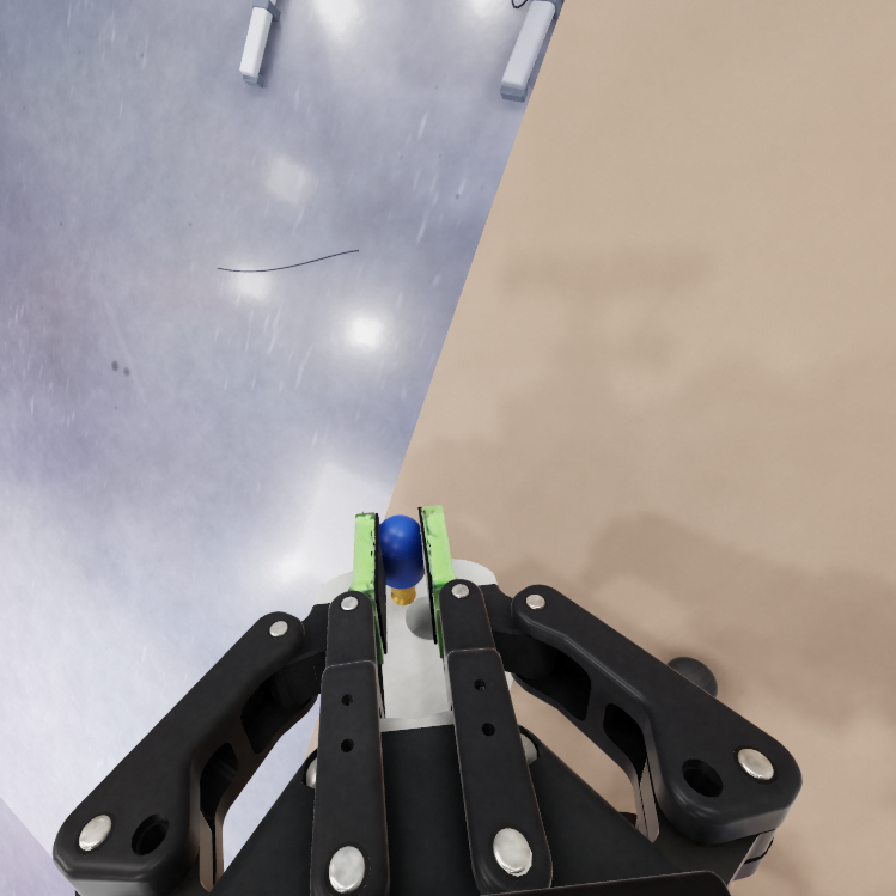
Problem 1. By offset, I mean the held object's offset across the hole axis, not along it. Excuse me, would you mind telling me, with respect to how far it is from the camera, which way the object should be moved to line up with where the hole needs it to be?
Nearer the camera
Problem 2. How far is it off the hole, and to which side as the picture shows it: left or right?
10 mm to the left
